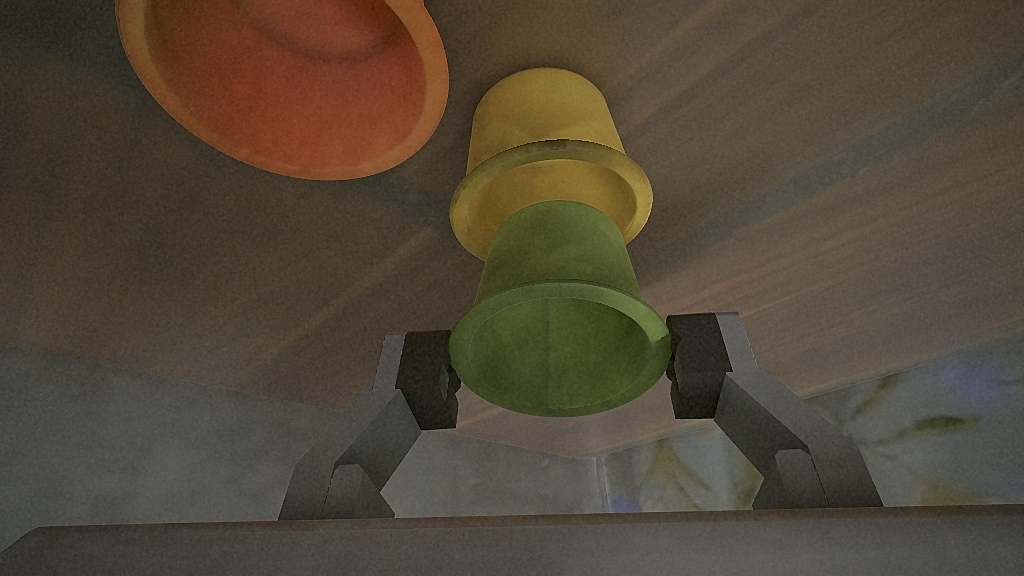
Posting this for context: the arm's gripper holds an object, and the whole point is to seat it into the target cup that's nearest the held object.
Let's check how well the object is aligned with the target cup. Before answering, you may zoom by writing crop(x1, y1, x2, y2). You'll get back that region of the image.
crop(380, 150, 710, 480)
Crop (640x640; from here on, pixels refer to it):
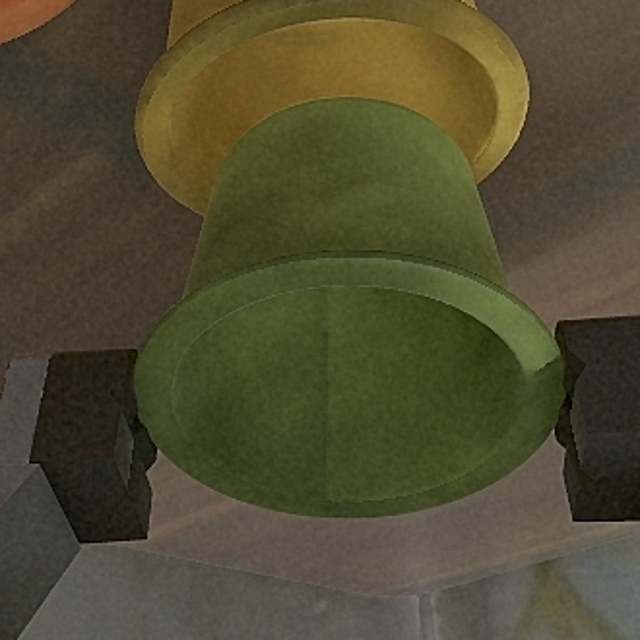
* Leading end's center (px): (342, 196)
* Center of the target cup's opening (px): (331, 137)
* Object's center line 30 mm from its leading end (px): (346, 360)
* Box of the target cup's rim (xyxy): [168, 21, 497, 226]
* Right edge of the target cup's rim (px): (498, 117)
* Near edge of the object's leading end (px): (332, 91)
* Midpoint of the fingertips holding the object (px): (345, 357)
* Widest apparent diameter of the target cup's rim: 330 px
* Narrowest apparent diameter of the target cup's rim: 203 px
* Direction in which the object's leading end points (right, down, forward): [0.04, -0.71, 0.70]
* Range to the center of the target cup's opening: 15.3 cm
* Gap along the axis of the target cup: 7.9 mm
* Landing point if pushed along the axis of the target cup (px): (337, 152)
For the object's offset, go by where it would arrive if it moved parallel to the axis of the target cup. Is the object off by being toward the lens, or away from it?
Away from the lens, 3.6 mm.
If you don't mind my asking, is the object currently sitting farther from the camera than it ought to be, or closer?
farther
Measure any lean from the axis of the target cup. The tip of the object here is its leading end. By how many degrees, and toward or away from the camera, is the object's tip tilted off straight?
14 degrees, away from the camera.
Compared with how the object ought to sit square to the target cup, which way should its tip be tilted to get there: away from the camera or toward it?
Toward it
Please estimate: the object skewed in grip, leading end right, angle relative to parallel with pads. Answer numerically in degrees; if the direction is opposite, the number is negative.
1
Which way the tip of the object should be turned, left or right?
It should be turned to the left.
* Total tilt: 15 deg
